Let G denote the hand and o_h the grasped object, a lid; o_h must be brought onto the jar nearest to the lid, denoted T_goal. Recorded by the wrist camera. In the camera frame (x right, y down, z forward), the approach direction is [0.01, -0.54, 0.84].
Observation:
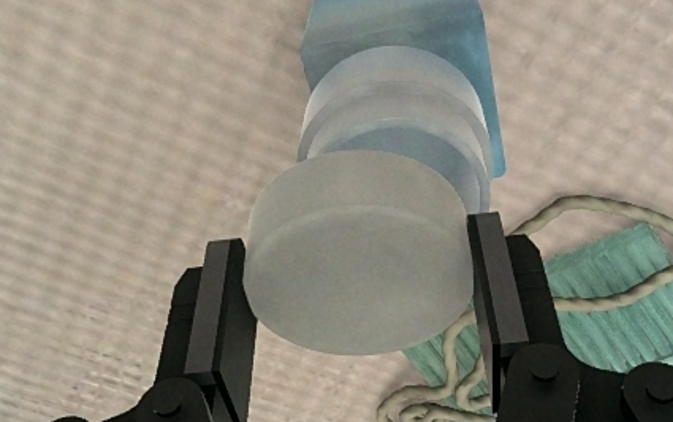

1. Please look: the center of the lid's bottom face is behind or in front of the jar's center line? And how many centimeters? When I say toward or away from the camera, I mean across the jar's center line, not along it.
0.3 cm behind

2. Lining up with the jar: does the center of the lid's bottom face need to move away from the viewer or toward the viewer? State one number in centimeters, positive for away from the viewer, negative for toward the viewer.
-0.3

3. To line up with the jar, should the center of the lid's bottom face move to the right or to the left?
Right

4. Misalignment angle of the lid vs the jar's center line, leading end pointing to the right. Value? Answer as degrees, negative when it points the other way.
-2

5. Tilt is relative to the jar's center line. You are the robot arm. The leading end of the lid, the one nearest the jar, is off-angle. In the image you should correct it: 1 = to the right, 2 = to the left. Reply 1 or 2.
1

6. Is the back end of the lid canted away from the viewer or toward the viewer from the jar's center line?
Away

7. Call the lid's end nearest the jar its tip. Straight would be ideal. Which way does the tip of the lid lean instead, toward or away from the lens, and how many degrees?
Toward the lens, 13°

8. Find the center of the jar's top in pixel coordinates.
[395, 205]

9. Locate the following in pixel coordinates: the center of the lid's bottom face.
[358, 230]

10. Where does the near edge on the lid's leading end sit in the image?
[358, 147]

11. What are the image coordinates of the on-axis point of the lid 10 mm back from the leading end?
[359, 262]

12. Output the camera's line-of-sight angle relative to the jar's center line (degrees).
32

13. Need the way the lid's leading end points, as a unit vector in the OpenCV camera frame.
[-0.03, -0.72, 0.70]

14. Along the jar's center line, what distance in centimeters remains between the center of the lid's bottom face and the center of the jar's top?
0.7 cm

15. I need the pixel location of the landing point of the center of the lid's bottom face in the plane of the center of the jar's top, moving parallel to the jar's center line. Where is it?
[359, 214]

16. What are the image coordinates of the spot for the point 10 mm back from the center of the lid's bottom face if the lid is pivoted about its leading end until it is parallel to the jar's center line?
[357, 255]

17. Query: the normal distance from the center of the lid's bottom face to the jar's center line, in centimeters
0.9
